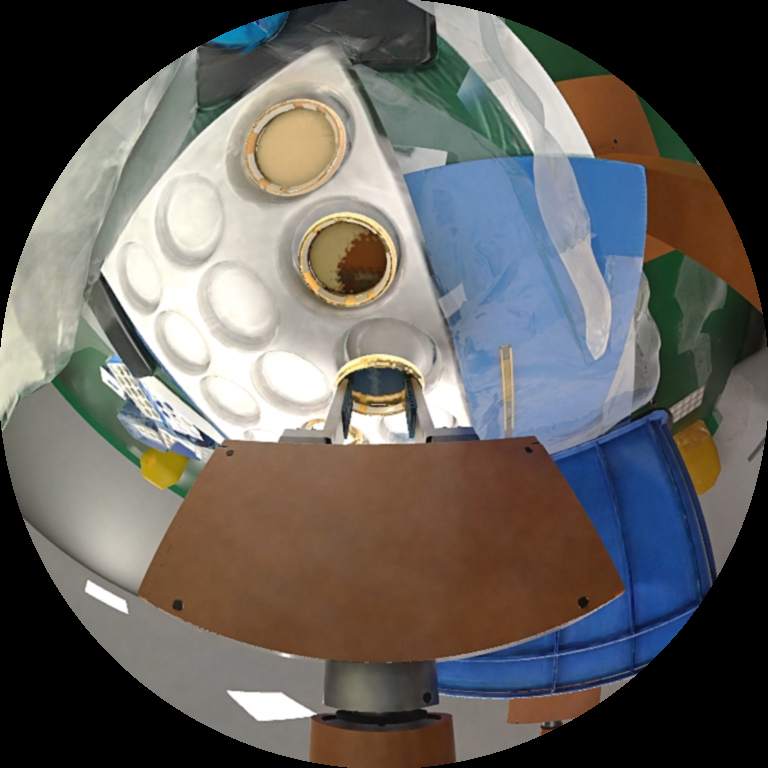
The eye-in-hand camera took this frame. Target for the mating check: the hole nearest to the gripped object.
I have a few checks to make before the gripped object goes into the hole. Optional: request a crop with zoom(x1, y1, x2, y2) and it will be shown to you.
zoom(320, 280, 500, 460)
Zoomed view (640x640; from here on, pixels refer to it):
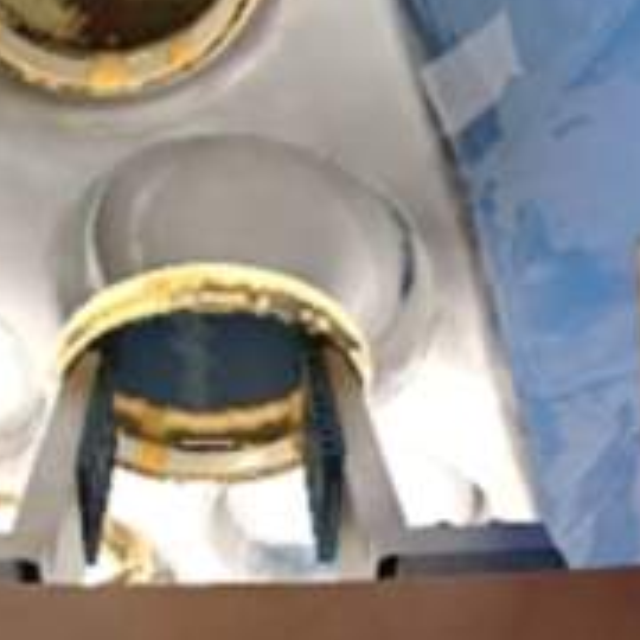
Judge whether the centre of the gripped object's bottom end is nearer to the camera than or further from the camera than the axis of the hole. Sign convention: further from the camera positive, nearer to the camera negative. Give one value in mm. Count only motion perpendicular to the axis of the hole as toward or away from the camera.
6.1
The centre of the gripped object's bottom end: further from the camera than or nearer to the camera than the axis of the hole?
further
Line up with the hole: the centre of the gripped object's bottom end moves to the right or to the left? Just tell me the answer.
right
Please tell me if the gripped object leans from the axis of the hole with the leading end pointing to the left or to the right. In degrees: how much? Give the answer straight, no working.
8 degrees left
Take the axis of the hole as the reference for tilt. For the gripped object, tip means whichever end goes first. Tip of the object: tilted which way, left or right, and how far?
8° to the left
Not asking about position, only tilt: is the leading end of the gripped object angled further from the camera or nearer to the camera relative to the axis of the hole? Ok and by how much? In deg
9 degrees nearer
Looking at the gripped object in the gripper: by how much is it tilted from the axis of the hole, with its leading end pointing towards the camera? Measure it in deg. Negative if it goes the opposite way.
9
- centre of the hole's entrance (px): (241, 307)
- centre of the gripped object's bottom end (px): (210, 365)
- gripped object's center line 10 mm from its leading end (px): (210, 403)
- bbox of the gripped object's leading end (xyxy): [57, 259, 362, 447]
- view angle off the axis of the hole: 40 degrees
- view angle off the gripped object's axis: 53 degrees
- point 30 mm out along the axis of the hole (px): (226, 405)
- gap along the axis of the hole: 13.2 mm
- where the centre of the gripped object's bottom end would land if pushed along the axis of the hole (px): (217, 324)
